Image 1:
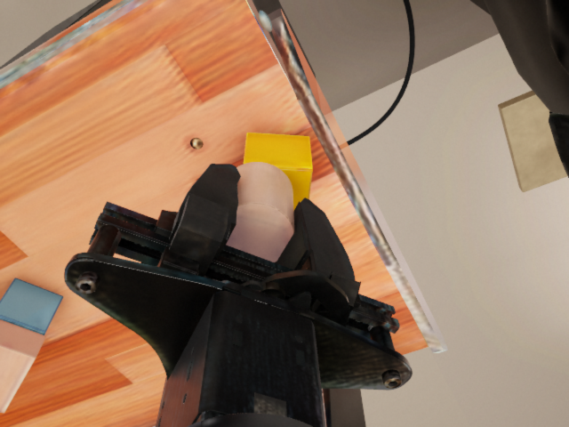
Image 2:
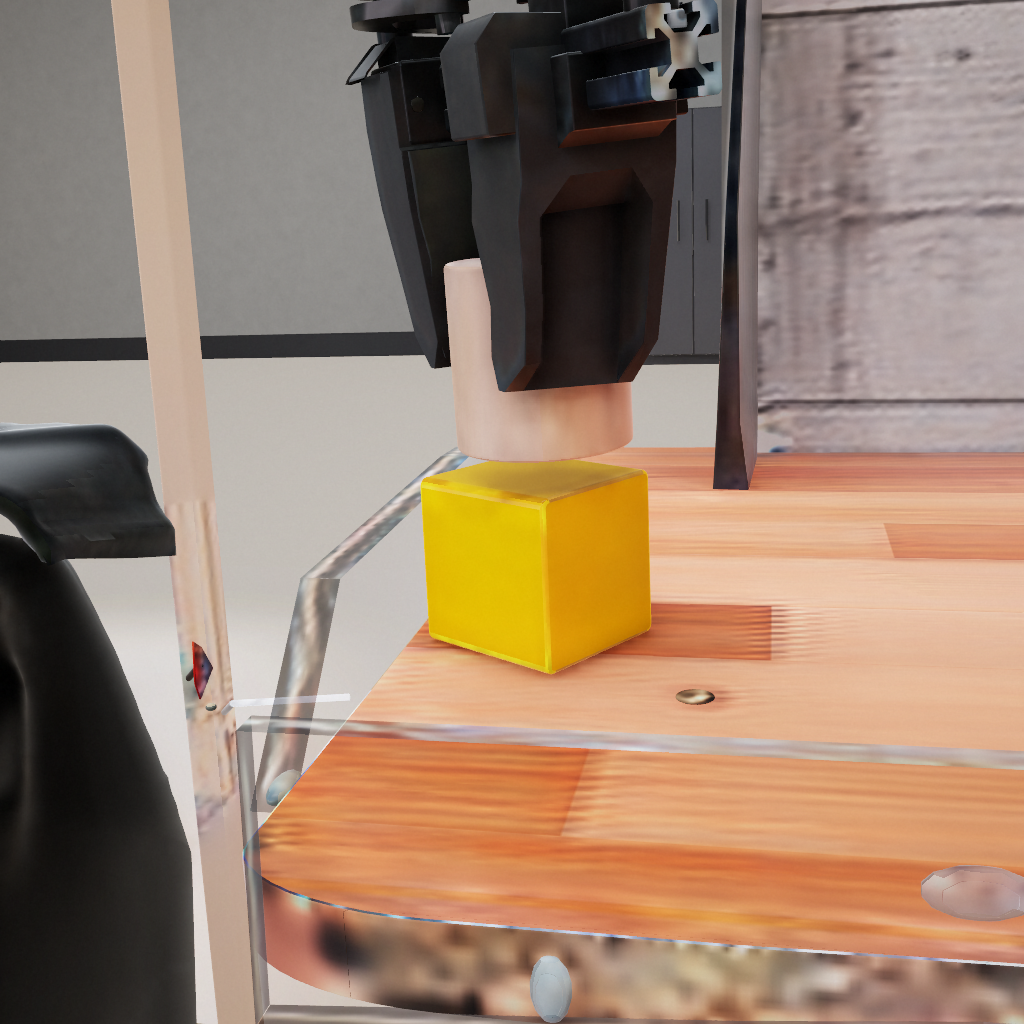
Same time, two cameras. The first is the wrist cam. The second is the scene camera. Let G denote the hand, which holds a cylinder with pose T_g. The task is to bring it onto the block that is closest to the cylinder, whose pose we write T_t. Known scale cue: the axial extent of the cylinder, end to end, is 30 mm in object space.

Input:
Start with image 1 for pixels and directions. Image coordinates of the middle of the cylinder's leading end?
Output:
(257, 192)
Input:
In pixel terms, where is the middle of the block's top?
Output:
(276, 194)
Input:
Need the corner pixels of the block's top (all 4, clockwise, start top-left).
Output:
(242, 164), (313, 168), (306, 222), (241, 218)
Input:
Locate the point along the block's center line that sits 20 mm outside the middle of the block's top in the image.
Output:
(275, 222)
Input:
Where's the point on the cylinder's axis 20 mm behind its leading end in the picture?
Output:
(255, 220)
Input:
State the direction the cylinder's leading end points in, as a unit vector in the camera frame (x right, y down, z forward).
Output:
[-0.01, -0.57, 0.82]
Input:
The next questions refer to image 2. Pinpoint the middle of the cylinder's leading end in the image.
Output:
(545, 443)
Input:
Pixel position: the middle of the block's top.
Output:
(533, 473)
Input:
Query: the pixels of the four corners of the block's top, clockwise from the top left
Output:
(417, 478), (526, 450), (649, 468), (543, 500)
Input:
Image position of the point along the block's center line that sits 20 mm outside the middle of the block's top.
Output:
(529, 358)
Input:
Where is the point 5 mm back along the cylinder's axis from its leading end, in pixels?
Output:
(543, 413)
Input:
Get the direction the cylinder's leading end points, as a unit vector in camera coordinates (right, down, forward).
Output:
[0.06, 0.96, 0.27]
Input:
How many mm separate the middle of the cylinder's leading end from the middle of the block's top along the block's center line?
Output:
7.0 mm
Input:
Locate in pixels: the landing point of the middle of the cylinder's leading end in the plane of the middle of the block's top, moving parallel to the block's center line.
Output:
(546, 484)
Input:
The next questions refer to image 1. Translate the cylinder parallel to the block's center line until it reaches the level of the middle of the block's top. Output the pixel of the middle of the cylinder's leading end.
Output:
(258, 183)
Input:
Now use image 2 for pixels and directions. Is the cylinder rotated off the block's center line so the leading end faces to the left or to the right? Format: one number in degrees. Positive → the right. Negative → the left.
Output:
1
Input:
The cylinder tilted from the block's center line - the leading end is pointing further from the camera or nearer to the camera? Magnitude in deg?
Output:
1° further
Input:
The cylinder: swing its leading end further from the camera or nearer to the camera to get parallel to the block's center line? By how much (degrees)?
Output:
1° nearer
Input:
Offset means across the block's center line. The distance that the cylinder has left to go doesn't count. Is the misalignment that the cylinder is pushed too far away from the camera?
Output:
No
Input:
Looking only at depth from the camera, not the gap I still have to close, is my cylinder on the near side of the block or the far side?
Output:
It's on the near side.
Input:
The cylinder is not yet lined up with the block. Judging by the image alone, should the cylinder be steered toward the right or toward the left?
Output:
Toward the left
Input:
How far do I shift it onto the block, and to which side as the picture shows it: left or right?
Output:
2.1 mm to the left
